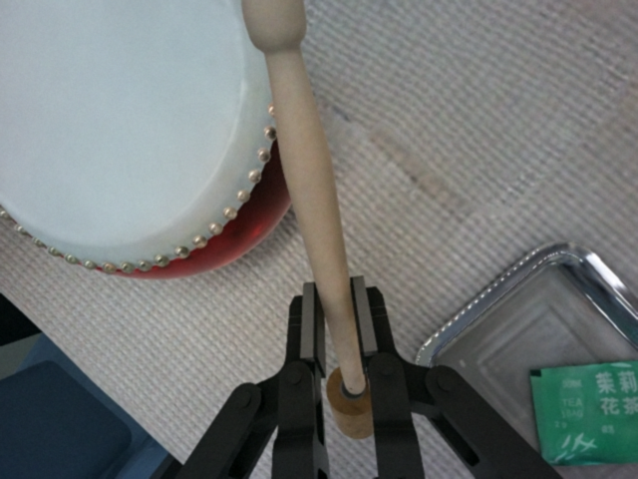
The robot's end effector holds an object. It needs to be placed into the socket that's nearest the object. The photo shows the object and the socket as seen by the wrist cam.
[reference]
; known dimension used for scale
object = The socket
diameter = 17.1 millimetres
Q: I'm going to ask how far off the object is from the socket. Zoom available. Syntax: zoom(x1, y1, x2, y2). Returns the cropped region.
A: zoom(320, 320, 420, 420)
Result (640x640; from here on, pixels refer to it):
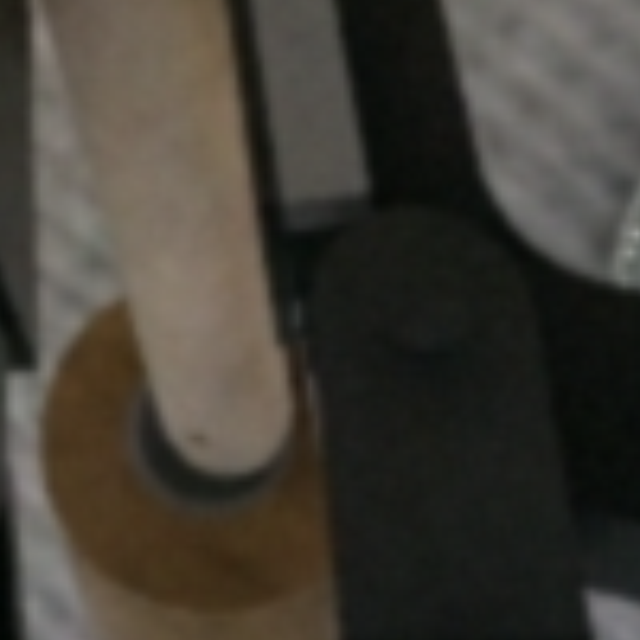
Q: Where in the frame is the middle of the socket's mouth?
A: (209, 429)
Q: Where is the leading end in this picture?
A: (227, 411)
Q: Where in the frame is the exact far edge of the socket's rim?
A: (196, 360)
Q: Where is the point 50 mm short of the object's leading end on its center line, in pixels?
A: (187, 232)
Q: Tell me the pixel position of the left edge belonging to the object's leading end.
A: (165, 422)
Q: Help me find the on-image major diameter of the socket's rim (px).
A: 144 px
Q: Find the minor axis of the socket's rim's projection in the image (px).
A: 141 px
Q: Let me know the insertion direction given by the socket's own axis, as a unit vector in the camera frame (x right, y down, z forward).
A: [0.17, 0.81, 0.57]
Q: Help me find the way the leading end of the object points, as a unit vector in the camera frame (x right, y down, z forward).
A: [0.17, 0.71, 0.68]
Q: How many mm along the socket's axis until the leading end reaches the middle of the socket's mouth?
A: 3.2 mm
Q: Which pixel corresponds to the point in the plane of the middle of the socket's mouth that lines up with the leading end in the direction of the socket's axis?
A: (229, 424)
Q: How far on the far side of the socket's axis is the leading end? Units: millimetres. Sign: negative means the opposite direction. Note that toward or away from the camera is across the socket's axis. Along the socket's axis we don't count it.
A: 0.1
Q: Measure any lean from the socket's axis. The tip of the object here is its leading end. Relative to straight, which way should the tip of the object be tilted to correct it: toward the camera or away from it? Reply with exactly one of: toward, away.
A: toward
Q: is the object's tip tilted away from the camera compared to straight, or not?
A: yes
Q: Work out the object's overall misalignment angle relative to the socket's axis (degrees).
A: 8.6°
